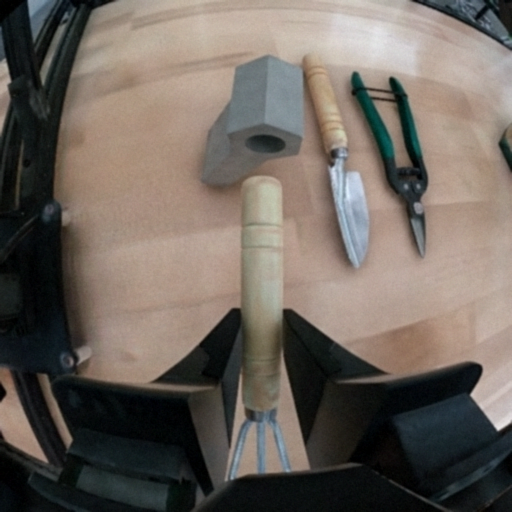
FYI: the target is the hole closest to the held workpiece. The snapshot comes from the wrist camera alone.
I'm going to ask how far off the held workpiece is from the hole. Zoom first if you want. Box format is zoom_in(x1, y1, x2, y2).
zoom_in(180, 70, 420, 310)
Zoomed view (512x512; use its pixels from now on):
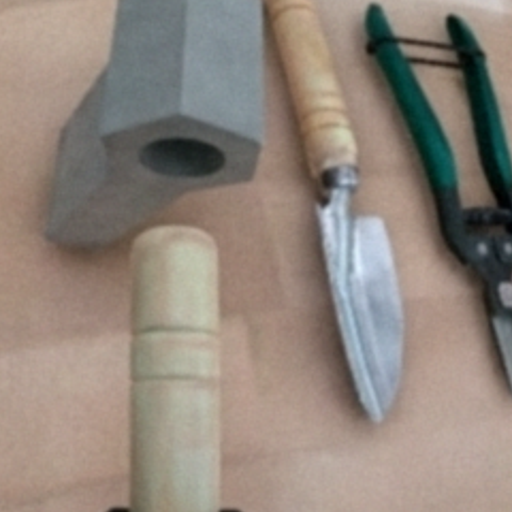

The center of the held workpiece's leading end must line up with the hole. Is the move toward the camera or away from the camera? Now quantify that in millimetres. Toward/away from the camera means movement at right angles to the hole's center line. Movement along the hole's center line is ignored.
Away, 0.1 mm
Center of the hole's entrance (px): [181, 159]
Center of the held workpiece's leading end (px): [174, 234]
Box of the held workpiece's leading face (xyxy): [135, 220, 212, 246]
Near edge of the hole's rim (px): [183, 137]
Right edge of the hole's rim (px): [226, 162]
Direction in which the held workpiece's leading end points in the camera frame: [0.00, -1.00, 0.05]
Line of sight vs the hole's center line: 62.6°
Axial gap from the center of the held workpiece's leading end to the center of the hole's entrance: 17.1 mm
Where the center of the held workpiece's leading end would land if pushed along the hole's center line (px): [178, 158]
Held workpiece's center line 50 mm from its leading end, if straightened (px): [157, 490]
